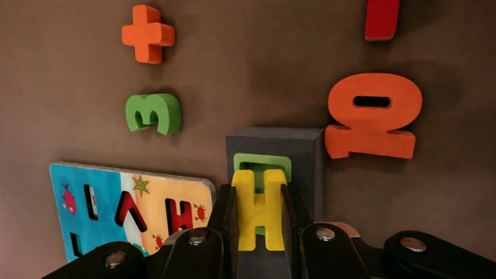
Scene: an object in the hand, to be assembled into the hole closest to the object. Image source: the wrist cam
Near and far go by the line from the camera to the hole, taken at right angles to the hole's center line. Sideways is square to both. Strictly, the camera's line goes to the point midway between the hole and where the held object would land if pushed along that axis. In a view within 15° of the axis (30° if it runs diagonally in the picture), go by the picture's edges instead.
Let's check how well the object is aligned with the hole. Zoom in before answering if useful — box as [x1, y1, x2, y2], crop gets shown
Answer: [200, 120, 350, 270]
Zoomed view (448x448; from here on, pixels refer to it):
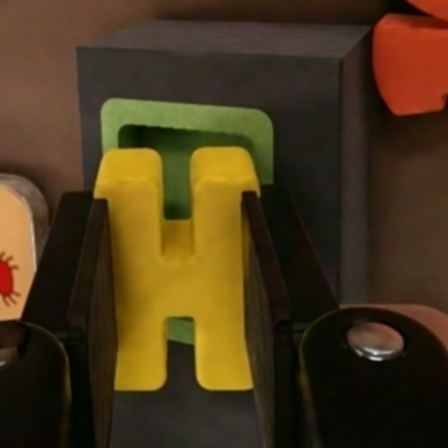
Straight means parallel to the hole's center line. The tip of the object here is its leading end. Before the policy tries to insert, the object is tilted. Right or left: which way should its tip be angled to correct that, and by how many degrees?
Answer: Right, 18 degrees
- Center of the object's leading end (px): (178, 246)
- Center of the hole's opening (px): (185, 227)
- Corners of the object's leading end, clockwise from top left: (101, 148), (250, 145), (251, 339), (110, 341)
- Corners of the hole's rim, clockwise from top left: (116, 122), (254, 135), (256, 334), (125, 308)
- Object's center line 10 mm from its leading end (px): (179, 279)
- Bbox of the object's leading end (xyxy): [101, 145, 251, 341]
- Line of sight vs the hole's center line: 32°
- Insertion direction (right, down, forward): [0.41, -0.19, 0.89]
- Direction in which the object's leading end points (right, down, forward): [0.03, -0.21, 0.98]
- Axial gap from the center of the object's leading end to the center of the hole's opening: 5.9 mm
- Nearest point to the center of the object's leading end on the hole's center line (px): (171, 242)
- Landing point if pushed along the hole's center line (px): (192, 231)
